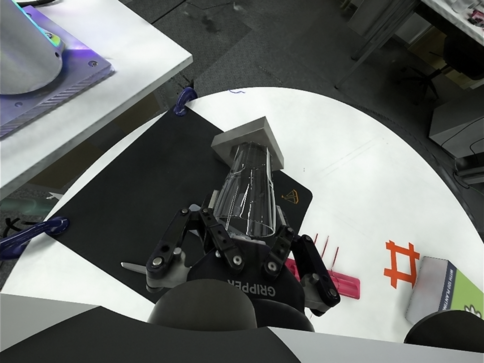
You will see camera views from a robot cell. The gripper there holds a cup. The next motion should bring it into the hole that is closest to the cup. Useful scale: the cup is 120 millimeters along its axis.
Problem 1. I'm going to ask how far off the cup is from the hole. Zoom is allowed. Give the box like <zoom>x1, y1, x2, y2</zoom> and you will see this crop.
<zoom>180, 80, 360, 260</zoom>
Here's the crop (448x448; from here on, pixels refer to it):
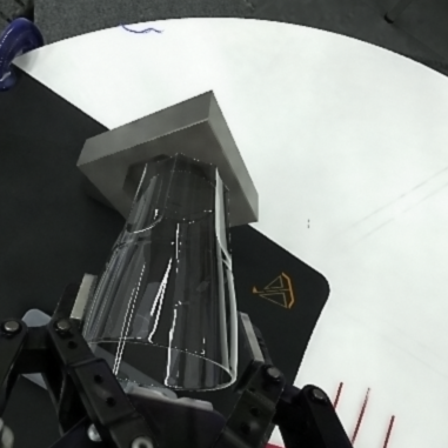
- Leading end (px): (182, 187)
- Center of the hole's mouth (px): (167, 190)
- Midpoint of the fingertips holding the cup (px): (161, 297)
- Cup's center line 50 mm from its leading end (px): (172, 249)
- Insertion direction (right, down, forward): [0.16, -0.84, 0.53]
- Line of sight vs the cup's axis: 47°
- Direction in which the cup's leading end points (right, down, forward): [0.17, -0.83, 0.53]
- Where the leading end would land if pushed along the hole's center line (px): (183, 180)

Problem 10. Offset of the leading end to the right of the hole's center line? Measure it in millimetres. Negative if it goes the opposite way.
9.6

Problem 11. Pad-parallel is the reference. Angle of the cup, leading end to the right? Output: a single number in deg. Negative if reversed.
1

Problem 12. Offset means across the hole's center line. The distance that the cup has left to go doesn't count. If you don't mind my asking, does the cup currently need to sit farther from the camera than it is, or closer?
farther

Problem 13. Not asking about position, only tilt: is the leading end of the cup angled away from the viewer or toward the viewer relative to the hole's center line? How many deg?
0°
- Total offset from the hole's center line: 15.8 mm
